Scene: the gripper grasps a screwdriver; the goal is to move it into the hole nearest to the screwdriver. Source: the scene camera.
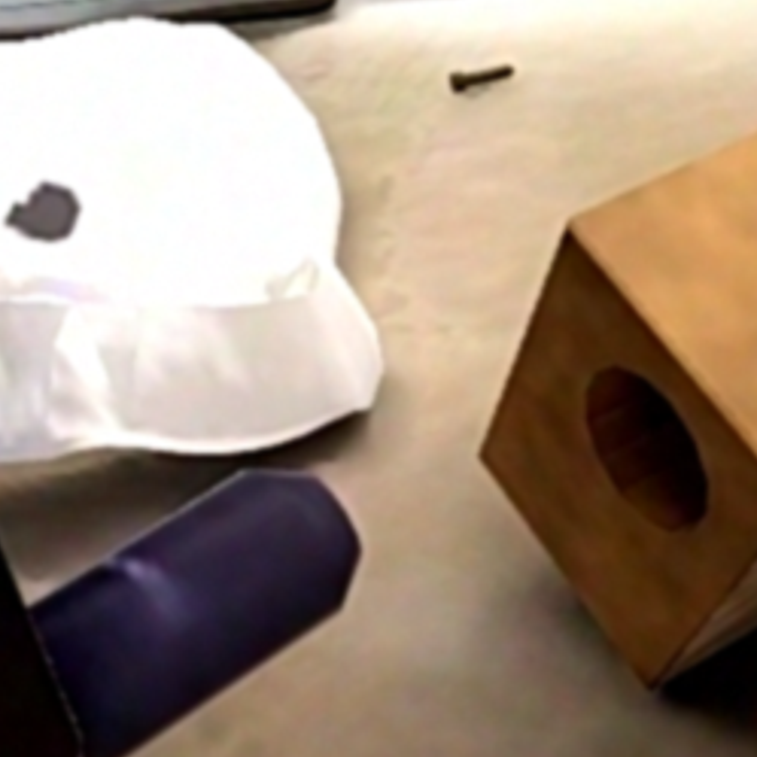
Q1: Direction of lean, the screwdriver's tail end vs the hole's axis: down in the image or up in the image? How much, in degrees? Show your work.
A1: Leading end at [330, 516]
20 mm back along its center line: [149, 635]
If it were straight, that would be at [137, 613]
The difference has a component of 24.8 px down in the image
At about 11.4 px/mm, that's 24.8 / 11.4 = 2.2 mm
Its tail end leans asin(2.2 / 20) = 6° that way, so its leading end points up in the image
=> 6° down
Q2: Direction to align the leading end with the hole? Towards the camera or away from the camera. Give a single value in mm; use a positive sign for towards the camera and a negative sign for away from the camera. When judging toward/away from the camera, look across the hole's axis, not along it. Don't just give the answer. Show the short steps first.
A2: Leading end at [330, 516], hole at [643, 450]
Gap along the axis ≈ 27.8 mm
Pushed straight in, it lands at [573, 395]
Its miss has a component of 35.1 px away from the camera
Scale that way ≈ 5.18 px/mm
Offset = 35.1 / 5.18 = 6.8 mm
=> +6.8
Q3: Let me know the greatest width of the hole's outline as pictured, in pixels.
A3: 186
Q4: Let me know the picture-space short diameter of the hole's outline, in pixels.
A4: 91
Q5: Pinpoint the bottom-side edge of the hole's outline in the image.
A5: [688, 533]
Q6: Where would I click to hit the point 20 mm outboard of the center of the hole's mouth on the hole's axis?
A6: [465, 543]
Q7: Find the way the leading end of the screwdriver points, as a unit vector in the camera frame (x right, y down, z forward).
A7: [0.82, -0.50, 0.29]
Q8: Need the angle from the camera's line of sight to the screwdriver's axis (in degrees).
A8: 73
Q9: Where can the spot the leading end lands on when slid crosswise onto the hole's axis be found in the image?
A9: [391, 582]
